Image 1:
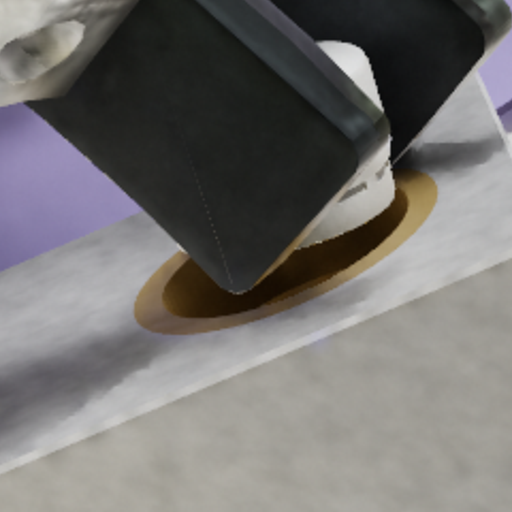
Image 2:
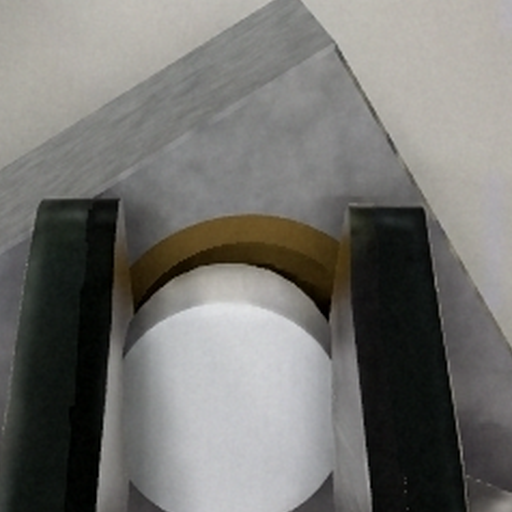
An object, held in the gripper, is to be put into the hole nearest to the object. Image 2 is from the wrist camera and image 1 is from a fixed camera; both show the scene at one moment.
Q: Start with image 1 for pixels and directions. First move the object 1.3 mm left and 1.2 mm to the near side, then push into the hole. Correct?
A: Not yet. Swing the object's rear end 10° left, pivoting on its leading end. Then make that move, and push it straight in.
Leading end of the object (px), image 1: (285, 217)
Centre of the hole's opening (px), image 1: (284, 250)
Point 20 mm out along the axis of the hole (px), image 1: (199, 59)
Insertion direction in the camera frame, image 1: [0.41, 0.85, 0.32]
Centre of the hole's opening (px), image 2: (244, 355)
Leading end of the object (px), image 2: (230, 364)
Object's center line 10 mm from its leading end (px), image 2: (228, 403)
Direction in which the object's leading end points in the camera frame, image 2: [0.01, -0.22, 0.97]
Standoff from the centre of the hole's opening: 2.5 mm
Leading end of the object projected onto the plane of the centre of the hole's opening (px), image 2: (228, 352)
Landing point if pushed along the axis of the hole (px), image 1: (296, 240)
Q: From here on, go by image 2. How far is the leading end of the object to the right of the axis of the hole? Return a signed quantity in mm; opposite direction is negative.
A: -1.6
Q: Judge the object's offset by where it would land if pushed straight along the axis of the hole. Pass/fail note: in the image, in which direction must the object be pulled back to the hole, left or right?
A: Right
